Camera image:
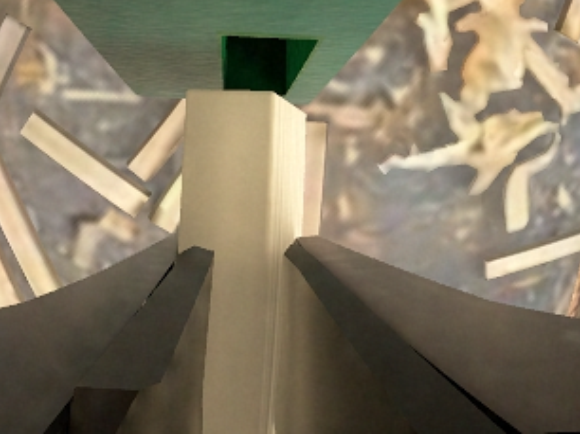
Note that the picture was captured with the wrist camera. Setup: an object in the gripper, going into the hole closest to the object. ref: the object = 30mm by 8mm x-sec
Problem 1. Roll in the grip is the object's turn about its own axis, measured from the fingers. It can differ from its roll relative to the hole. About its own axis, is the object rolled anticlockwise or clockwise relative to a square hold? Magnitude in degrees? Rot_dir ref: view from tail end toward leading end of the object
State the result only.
anticlockwise, 13 degrees
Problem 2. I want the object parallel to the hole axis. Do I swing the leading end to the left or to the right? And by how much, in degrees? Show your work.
Leading end at [258, 103]
30 mm back along its center line: [246, 360]
If it were straight, that would be at [243, 366]
The difference has a component of 2.5 px to the right
At about 9.07 px/mm, that's 2.5 / 9.07 = 0.3 mm
Its tail end leans asin(0.3 / 30) = 1° that way, so its leading end points to the left
Final answer: right, 1 degree
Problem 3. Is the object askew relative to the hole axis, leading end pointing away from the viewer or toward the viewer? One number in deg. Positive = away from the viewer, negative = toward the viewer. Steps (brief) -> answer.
Leading end at [258, 103]
30 mm back along its center line: [246, 360]
If it were straight, that would be at [243, 366]
The difference has a component of 5.5 px away from the viewer
At about 2.44 px/mm, that's 5.5 / 2.44 = 2.3 mm
Its tail end leans asin(2.3 / 30) = 4° that way, so its leading end points toward the viewer
Final answer: -4
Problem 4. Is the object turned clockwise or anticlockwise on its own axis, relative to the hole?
anticlockwise
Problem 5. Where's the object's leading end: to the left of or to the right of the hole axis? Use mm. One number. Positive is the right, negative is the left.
-0.1
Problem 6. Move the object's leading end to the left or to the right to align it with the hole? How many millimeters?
right, 0.1 mm
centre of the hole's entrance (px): [260, 72]
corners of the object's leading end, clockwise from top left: [185, 88], [274, 90], [306, 112], [248, 111]
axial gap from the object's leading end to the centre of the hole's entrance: 3.6 mm
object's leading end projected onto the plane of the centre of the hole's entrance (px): [259, 72]
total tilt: 4 degrees
